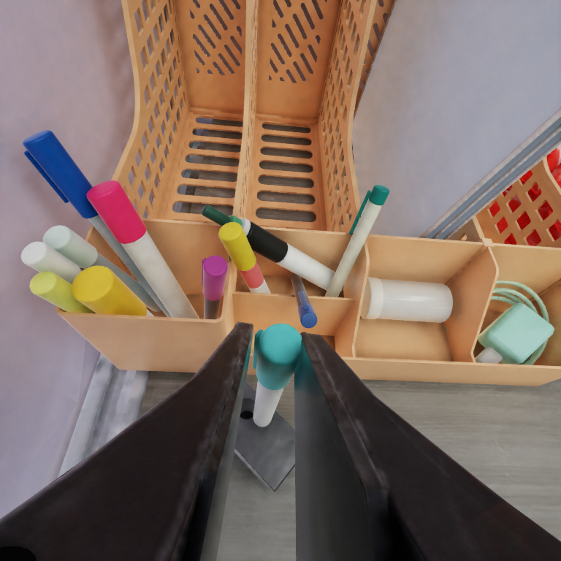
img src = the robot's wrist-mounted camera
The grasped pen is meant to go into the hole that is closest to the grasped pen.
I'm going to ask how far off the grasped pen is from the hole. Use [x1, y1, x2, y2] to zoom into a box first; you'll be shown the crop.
[210, 380, 310, 480]
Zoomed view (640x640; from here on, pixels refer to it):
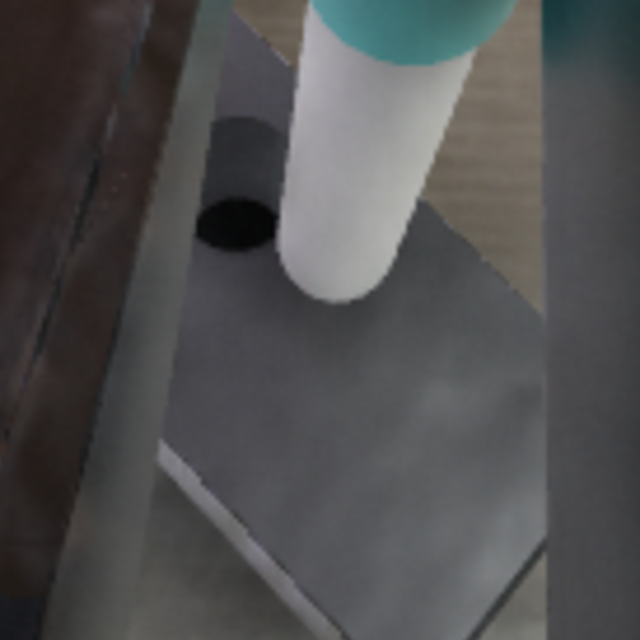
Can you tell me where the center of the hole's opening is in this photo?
(237, 182)
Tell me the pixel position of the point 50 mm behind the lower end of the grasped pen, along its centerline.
(374, 96)
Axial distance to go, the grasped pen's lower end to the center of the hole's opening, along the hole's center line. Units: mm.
Unclear from nearly end-on: roughly 0 to 16 mm. A side view would help.
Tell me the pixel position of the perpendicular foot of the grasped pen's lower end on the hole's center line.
(237, 170)
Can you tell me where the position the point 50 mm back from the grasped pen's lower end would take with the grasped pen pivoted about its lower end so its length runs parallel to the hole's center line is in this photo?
(371, 104)
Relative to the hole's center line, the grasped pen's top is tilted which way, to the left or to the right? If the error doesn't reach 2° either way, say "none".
none
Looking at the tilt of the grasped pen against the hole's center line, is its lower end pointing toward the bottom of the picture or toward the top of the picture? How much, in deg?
down, 1°
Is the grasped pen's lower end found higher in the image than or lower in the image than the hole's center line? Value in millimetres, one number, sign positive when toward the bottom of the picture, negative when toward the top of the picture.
5.4
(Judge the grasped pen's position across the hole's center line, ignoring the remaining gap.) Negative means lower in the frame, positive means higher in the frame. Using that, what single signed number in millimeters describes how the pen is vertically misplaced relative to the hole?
-5.4 mm
